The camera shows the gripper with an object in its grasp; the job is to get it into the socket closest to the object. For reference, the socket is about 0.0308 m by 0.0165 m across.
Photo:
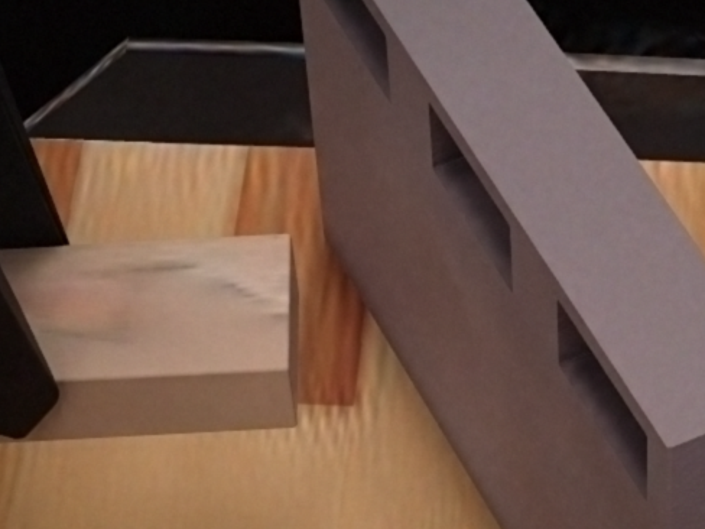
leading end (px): (294,329)
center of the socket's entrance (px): (470,197)
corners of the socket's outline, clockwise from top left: (428,100), (510,226), (512,294), (432,169)
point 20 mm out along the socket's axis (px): (358,239)
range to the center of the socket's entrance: 57.5 cm
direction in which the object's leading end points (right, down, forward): [1.00, -0.05, -0.04]
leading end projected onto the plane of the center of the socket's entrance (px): (503,250)
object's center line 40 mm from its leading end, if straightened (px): (58,419)
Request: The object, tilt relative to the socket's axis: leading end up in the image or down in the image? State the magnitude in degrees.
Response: down, 18°
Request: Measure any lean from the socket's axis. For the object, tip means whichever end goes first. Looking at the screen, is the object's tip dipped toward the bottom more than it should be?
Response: Yes
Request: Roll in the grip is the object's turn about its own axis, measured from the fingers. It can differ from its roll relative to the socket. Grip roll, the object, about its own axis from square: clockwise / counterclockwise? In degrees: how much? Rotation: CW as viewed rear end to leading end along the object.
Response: clockwise, 1°
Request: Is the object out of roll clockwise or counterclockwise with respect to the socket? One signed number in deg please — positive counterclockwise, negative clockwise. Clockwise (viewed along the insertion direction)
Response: +2
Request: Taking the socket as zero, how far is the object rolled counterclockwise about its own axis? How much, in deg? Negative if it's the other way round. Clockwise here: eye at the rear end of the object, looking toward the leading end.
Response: +2
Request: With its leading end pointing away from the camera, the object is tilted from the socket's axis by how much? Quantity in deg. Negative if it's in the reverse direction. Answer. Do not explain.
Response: -17
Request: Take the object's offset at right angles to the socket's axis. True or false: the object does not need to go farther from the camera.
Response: False
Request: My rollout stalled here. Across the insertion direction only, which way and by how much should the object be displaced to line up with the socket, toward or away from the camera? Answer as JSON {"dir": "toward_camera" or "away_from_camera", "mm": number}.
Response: {"dir": "away_from_camera", "mm": 8}
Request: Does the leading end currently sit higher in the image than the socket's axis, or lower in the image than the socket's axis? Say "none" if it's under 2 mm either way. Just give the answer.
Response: lower
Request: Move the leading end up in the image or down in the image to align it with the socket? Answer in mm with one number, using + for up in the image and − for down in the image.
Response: +10
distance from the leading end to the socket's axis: 12 mm
